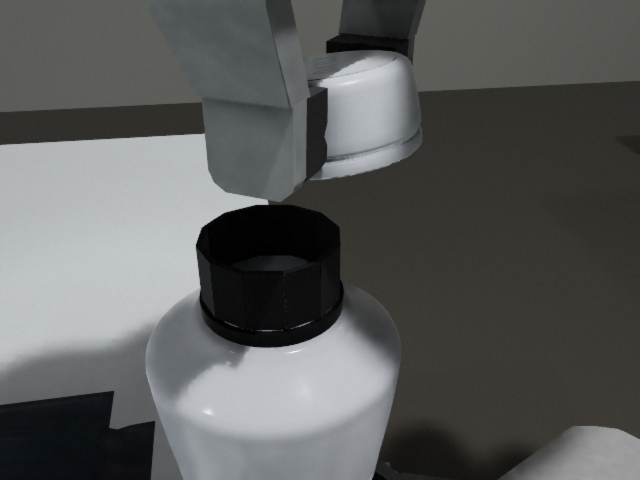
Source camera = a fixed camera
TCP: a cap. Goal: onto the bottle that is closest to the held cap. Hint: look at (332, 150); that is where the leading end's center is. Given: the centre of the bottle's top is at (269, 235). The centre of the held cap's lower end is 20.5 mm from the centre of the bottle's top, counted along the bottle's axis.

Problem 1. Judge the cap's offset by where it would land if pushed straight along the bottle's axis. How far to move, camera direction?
1.8 mm toward the camera.
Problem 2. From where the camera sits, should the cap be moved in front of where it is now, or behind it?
in front
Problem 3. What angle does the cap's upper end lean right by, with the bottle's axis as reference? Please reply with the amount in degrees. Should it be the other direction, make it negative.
-7
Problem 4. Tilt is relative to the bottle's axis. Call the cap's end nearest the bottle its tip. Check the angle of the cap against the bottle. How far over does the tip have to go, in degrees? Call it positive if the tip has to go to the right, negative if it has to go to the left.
-7°
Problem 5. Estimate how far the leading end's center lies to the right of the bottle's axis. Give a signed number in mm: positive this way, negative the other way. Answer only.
15.0
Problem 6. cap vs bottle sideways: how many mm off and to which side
15.0 mm, right
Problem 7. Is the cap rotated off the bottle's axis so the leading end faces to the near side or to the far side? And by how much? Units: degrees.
Near side, 6°
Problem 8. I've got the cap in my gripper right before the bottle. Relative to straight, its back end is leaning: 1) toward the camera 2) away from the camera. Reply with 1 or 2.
2
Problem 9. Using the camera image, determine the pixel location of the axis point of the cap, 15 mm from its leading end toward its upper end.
(323, 83)
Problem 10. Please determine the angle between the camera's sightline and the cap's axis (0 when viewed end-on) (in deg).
74°
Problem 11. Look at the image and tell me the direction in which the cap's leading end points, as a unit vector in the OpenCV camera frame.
[0.14, 0.90, 0.40]
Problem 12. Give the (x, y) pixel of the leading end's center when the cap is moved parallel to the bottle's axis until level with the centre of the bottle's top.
(332, 230)
